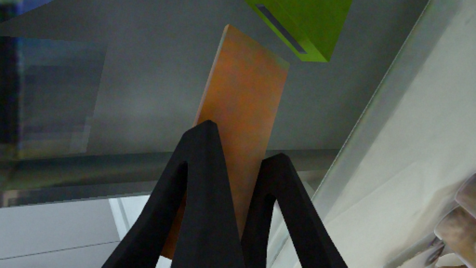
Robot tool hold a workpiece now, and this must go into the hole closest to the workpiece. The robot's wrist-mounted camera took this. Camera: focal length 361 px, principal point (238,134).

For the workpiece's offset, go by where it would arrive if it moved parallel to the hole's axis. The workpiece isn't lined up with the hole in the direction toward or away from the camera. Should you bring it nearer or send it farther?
Farther
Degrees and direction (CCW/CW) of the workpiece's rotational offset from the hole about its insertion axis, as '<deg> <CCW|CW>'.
16.5 CCW
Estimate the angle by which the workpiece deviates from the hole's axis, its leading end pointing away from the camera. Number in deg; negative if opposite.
5.6
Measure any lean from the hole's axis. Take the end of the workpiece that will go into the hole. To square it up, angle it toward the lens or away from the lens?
Toward the lens
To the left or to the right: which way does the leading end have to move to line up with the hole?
right
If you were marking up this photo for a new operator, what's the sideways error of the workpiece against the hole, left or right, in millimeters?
Left, 6.7 mm
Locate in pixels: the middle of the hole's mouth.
(283,30)
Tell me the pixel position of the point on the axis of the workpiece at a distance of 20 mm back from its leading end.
(245,90)
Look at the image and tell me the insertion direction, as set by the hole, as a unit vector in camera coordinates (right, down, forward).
[0.37, -0.92, 0.15]
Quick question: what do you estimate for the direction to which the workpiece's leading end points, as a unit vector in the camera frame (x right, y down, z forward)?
[0.28, -0.93, 0.24]
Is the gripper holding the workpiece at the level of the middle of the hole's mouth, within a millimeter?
no
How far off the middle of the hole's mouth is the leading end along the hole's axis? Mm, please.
10.6 mm
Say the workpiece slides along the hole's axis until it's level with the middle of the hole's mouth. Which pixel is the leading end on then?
(268,22)
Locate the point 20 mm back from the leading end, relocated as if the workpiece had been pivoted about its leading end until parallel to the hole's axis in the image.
(240,90)
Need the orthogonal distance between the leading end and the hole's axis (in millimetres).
7.1
